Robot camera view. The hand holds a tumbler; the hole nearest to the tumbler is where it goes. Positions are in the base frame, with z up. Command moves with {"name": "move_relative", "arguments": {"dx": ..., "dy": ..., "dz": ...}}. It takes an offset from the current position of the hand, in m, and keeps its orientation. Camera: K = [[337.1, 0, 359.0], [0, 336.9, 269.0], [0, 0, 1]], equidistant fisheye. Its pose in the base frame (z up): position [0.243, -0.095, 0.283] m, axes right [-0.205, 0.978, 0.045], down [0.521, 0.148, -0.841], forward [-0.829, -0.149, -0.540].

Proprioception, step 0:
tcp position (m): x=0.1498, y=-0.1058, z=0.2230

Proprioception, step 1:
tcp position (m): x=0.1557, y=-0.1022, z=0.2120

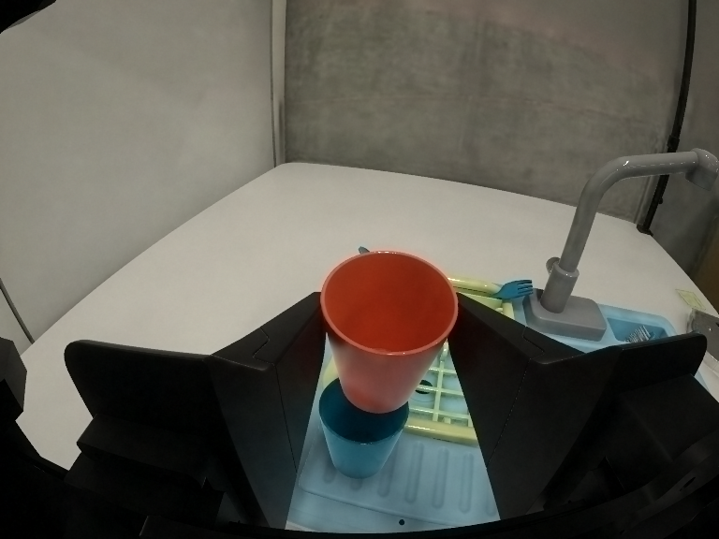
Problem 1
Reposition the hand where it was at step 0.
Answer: {"name": "move_relative", "arguments": {"dx": -0.0059, "dy": -0.0036, "dz": 0.0110}}
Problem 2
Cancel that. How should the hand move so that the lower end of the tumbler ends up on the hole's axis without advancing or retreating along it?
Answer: {"name": "move_relative", "arguments": {"dx": 0.0020, "dy": -0.0044, "dz": 0.0000}}
